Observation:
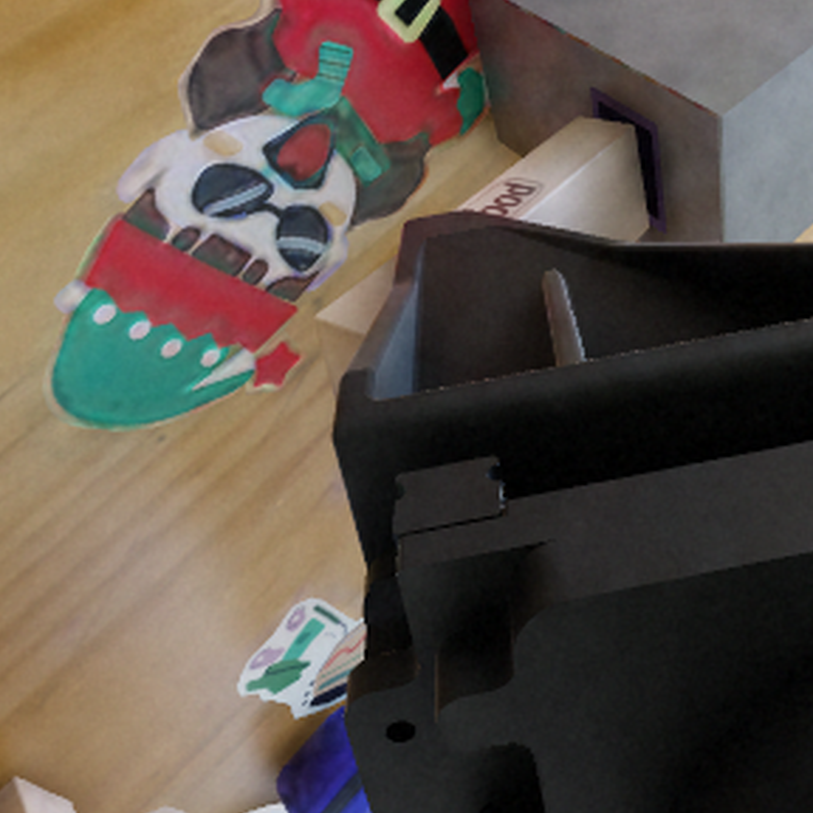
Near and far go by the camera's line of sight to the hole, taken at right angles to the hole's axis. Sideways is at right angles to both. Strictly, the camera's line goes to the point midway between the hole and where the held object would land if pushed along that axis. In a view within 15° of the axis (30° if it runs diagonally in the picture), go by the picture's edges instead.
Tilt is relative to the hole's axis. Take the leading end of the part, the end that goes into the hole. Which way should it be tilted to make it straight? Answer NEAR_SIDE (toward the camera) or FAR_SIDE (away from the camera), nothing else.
NEAR_SIDE
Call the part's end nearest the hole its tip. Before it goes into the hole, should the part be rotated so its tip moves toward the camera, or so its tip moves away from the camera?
It should be rotated so its tip moves toward the camera.
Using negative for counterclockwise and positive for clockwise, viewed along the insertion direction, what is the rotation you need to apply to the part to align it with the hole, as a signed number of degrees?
+12°
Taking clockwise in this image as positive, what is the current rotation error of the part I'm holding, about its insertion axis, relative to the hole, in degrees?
-12°
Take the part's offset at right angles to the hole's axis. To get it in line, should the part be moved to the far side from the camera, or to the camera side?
To the far side from the camera, 2.0 mm.
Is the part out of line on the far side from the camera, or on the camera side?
On the camera side, 2.0 mm.
